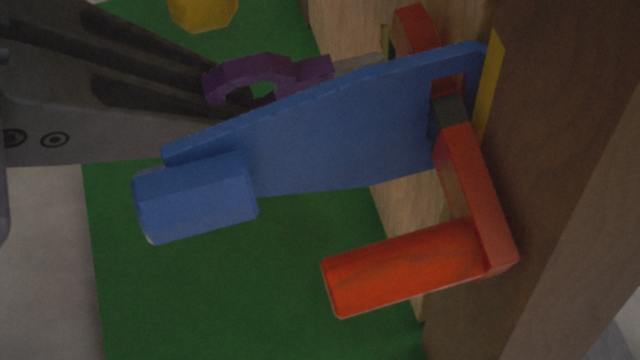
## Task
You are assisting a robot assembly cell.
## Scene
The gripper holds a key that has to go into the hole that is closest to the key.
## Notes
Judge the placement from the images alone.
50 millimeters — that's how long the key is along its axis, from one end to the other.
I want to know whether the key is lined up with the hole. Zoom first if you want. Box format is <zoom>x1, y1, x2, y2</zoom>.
<zoom>270, 0, 410, 140</zoom>
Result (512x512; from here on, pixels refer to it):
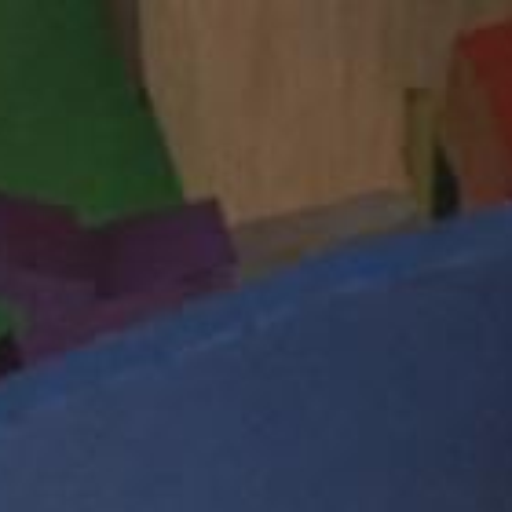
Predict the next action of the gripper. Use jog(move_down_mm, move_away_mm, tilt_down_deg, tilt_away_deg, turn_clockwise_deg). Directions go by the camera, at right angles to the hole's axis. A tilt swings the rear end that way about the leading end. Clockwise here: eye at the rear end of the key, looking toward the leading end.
jog(-0.3, 0.3, 0, 1, -16)
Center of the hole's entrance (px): (444, 211)
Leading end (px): (415, 223)
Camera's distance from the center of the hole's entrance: 21.6 cm
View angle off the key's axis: 77°
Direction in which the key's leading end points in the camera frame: [0.96, -0.24, 0.11]
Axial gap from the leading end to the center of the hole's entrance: 2 mm
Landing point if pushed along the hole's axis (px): (446, 215)
